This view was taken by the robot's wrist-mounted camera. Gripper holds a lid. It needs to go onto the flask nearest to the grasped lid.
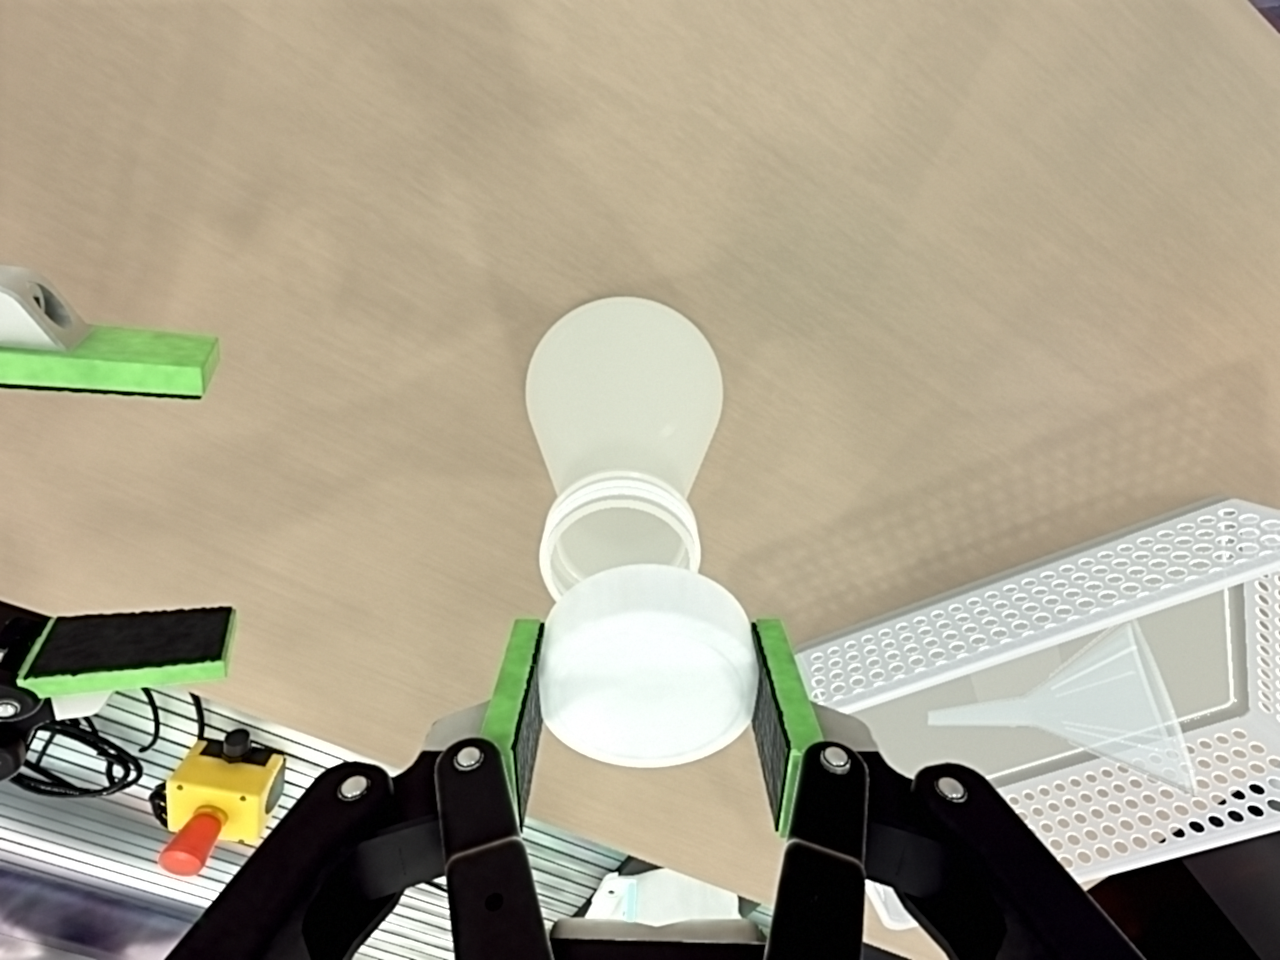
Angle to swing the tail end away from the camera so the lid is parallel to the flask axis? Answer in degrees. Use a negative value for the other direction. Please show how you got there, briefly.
Leading end at (647, 642)
10 mm back along its center line: (647, 672)
If it were straight, that would be at (648, 669)
The difference has a component of 2.8 px away from the camera
At about 3.06 px/mm, that's 2.8 / 3.06 = 0.9 mm
Its tail end leans asin(0.9 / 10) = 5° that way, so its leading end points towards the camera
=> -5

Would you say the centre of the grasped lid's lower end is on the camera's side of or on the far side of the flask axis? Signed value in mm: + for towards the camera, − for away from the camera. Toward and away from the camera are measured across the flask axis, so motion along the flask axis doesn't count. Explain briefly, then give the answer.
Leading end at (647, 642), flask at (621, 569)
Gap along the axis ≈ 23.3 mm
Pushed straight on, it lands at (645, 589)
Its miss has a component of 20.6 px away from the camera
Scale that way ≈ 2.81 px/mm
Offset = 20.6 / 2.81 = 7.3 mm
=> -7.3

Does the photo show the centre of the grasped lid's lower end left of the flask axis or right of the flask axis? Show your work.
Leading end at (647, 642), flask at (621, 569)
Gap along the axis ≈ 23.3 mm
Pushed straight on, it lands at (645, 589)
Its miss has a component of 23.5 px right
Scale that way ≈ 3.4 px/mm
Offset = 23.5 / 3.4 = 6.9 mm
=> Right

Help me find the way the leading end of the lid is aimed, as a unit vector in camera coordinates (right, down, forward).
[0.00, -0.52, 0.85]
